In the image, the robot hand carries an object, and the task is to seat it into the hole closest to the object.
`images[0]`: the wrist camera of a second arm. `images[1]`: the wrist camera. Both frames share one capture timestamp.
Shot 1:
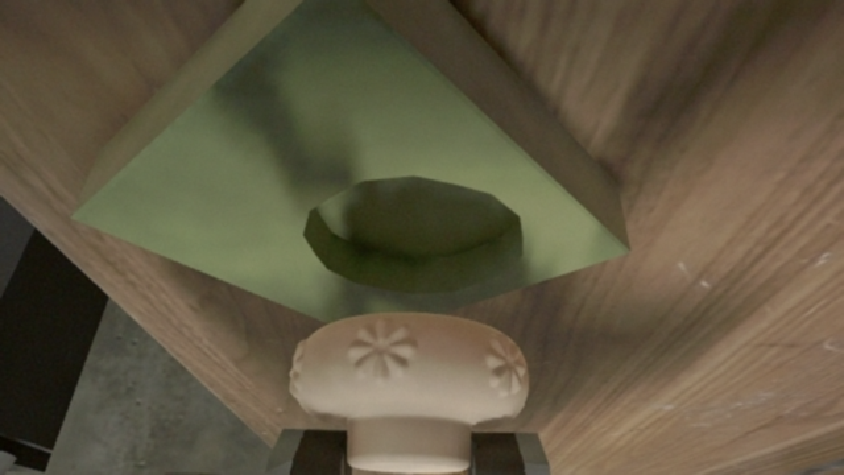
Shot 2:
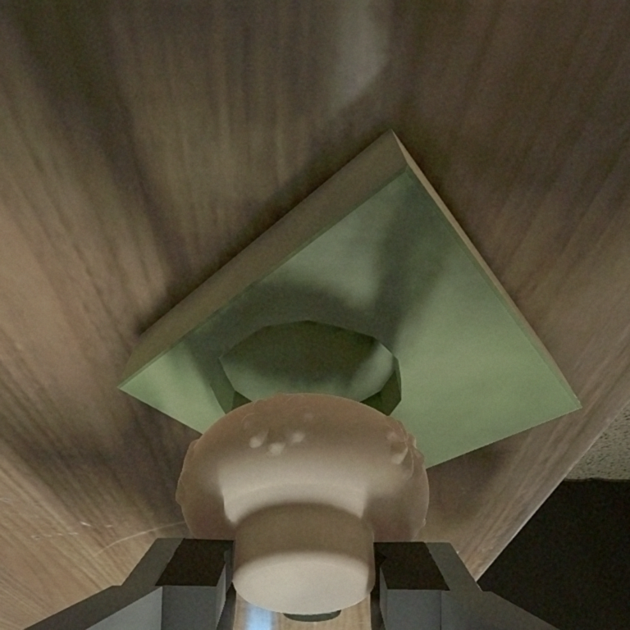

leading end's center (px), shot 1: [412, 342]
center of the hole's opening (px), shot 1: [414, 245]
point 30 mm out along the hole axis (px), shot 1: [409, 363]
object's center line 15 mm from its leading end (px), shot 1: [410, 409]
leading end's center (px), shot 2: [305, 457]
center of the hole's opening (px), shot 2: [307, 392]
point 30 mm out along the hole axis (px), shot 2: [306, 497]
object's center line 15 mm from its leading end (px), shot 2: [305, 522]
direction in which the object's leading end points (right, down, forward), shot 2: [-0.01, -0.59, 0.81]
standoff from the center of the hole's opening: 23.1 mm
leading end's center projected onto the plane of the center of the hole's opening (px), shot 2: [306, 380]
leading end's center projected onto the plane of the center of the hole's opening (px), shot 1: [416, 255]
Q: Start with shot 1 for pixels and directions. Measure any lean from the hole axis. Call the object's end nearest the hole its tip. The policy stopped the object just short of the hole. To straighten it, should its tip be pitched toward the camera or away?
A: Its tip should be pitched away from the camera.
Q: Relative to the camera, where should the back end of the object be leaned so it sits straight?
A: Toward the camera
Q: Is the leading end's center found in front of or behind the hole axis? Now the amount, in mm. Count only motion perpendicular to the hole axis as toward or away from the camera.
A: 5.2 mm behind
